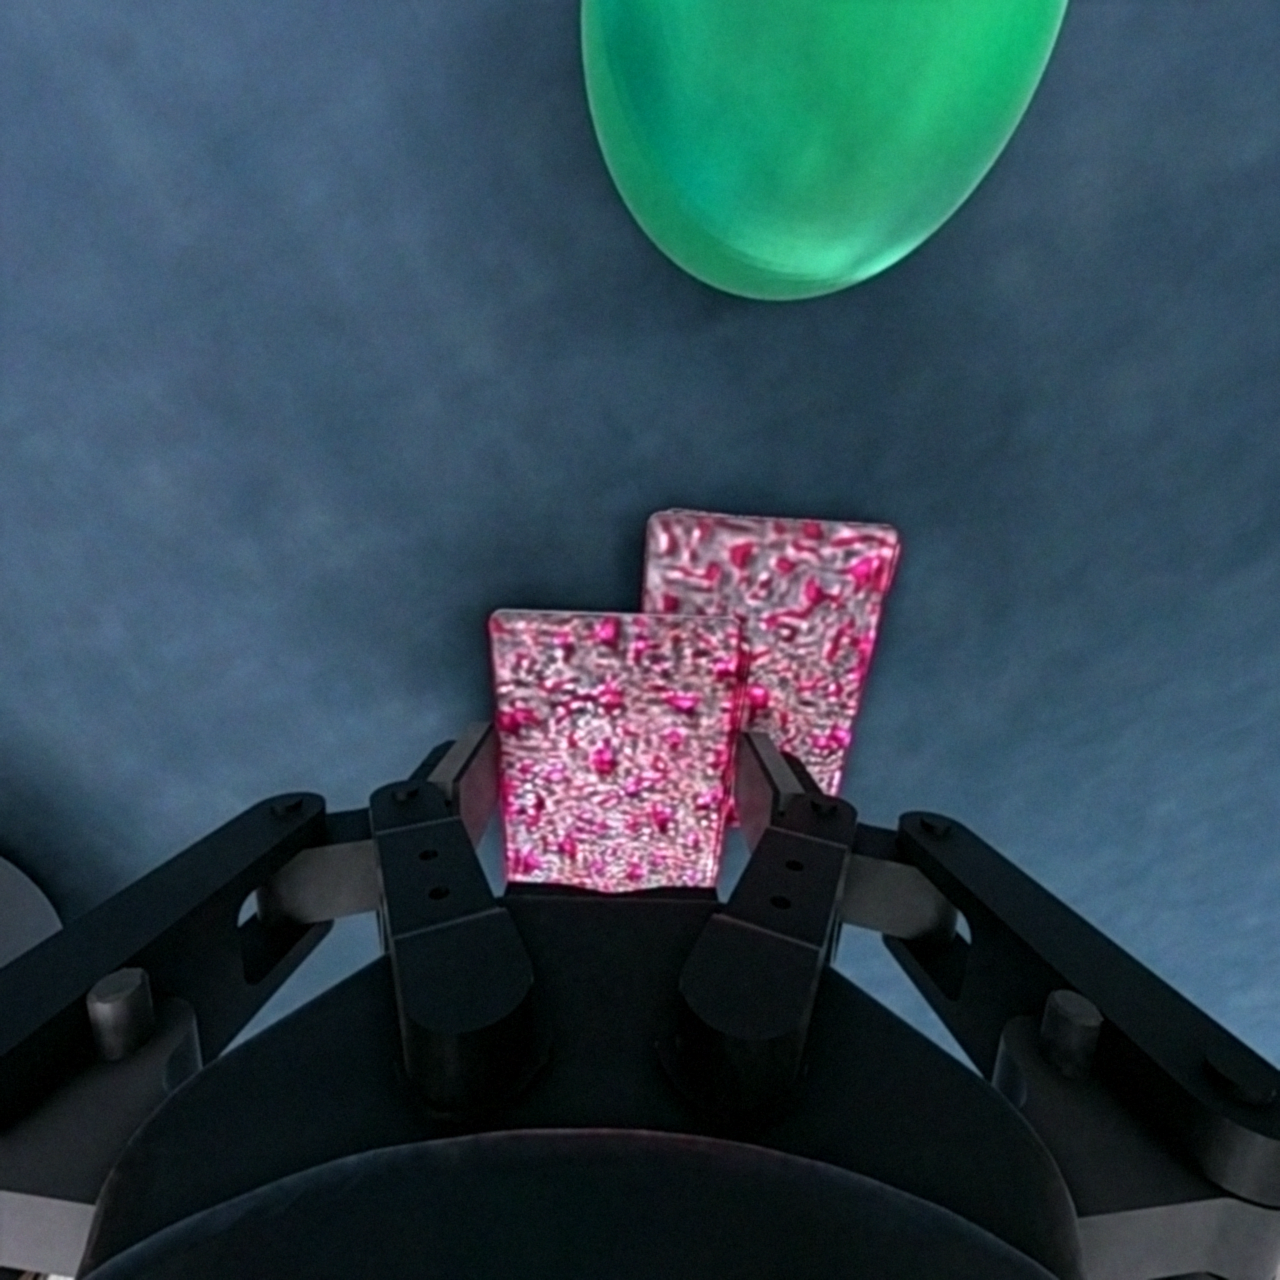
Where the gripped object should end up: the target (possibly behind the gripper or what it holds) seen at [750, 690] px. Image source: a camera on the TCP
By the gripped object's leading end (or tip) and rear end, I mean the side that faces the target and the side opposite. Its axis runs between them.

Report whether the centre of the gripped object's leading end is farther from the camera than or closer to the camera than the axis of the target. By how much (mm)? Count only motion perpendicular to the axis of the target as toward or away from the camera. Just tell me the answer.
farther, 20.7 mm
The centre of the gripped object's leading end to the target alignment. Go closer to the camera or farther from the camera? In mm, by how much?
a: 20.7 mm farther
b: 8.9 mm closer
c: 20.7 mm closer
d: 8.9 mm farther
c
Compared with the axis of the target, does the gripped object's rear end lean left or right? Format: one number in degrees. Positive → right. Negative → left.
-1.0
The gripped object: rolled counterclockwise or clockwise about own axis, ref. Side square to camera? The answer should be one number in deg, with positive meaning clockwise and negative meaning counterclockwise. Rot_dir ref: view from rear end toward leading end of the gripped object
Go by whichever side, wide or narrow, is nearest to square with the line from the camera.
1.4
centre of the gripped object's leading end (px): (622, 781)
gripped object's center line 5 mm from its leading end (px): (622, 793)
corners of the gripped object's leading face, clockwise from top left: (505, 627), (753, 639), (713, 901), (515, 894)
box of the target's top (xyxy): [625, 510, 905, 829]
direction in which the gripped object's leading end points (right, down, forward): [-0.01, -0.41, 0.91]
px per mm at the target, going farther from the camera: 3.3
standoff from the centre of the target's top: 1.7 mm
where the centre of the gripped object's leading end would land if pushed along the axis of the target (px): (622, 777)
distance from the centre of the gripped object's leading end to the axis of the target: 42.8 mm
